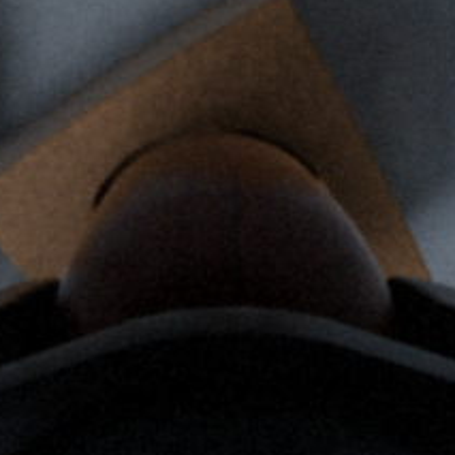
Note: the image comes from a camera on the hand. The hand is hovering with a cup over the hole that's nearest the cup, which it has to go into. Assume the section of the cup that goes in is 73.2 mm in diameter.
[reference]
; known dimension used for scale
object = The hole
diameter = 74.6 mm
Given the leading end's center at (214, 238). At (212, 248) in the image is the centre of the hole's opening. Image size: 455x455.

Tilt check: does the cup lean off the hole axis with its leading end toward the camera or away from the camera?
toward
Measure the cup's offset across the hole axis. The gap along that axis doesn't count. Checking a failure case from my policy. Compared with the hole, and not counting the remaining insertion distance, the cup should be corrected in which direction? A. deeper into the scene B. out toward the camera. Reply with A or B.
A
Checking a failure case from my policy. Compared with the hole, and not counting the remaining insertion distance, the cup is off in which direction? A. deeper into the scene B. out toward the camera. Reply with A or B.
B
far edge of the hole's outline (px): (224, 346)
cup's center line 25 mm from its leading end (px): (219, 295)
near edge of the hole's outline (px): (199, 127)
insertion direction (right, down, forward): [-0.09, -0.60, 0.80]
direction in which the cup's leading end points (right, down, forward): [-0.08, -0.64, 0.76]
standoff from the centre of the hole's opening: 8.4 mm
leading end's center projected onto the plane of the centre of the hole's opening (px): (212, 223)
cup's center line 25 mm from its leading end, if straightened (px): (220, 290)
